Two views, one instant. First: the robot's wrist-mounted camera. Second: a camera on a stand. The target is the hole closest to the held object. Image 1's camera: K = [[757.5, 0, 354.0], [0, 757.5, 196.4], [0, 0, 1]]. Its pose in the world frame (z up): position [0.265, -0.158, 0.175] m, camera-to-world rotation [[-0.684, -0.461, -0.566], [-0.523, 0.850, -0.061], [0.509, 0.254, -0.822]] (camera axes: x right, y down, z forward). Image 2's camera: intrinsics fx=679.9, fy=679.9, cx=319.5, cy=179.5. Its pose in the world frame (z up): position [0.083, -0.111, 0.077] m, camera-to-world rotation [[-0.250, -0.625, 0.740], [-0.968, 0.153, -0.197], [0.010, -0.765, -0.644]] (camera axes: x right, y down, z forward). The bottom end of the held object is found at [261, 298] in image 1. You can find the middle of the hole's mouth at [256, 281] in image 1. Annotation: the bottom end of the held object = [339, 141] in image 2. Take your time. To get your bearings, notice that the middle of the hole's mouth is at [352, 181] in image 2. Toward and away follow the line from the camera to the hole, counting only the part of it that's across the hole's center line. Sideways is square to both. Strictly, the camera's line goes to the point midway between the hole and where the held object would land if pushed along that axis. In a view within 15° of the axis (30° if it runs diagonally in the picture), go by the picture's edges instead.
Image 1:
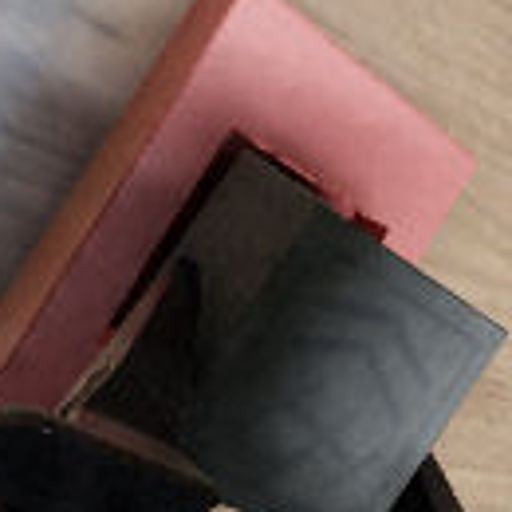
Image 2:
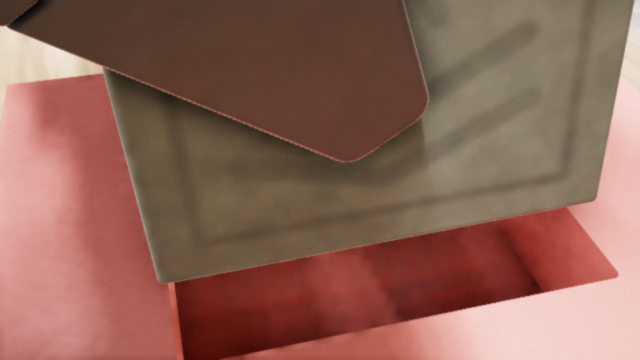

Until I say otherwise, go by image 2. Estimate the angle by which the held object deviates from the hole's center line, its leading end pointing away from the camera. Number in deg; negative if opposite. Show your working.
If it were straight, the held object would be seen about 53° from end-on
It's seen about 60° from end-on
Its rear end leans 60 - 53 = 7° further from the camera, so its leading end points nearer to the camera
So: -7
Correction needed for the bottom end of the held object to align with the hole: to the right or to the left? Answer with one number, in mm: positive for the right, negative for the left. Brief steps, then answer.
Leading end at [339, 141], hole at [352, 181]
Gap along the axis ≈ 7.7 mm
Pushed straight in, it lands at [337, 180]
Its miss has a component of 14.6 px to the left
Scale that way ≈ 6.23 px/mm
Offset = 14.6 / 6.23 = 2.3 mm
So: +2.3
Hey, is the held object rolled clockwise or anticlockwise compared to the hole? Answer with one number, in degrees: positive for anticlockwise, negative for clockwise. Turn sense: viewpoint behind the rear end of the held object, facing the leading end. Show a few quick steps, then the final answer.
Across its leading end, its midline runs from [155, 172] to [508, 113]
Matched to the hole, that would run from [155, 176] to [506, 110]
So it's rolled about 2° clockwise
So: -2
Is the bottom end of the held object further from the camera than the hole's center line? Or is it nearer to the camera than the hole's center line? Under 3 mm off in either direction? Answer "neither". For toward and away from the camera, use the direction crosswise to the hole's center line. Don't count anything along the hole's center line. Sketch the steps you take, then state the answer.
Image 2: leading end at [339, 141], hole at [352, 181]
Image 1: leading end at [261, 298], hole at [256, 281]
Let g be the gap along the axis, d the offset away from image 2's camera, and s the offset to the right in image 2
s ≈ -2.3 mm
In image 2 it looks 6.0 mm out along the axis: 0.76 g + 0.64 d + 0.01 s = 6.0
In image 1 it looks 3.8 mm out along the axis: 0.53 g - 0.84 d + 0.1 s = 3.8
Solving: g = 7.8 mm, d = 0.1 mm
So: neither
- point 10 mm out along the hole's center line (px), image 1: [272, 295]
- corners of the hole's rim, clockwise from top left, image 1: [233, 124], [390, 229], [276, 416], [95, 344]
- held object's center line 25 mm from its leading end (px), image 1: [293, 338]
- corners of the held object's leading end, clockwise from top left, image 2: [153, 97], [448, 52], [598, 203], [158, 288]
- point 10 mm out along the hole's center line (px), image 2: [354, 130]
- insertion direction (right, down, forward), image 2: [-0.01, 0.77, 0.64]
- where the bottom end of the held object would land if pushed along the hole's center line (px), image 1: [249, 287]
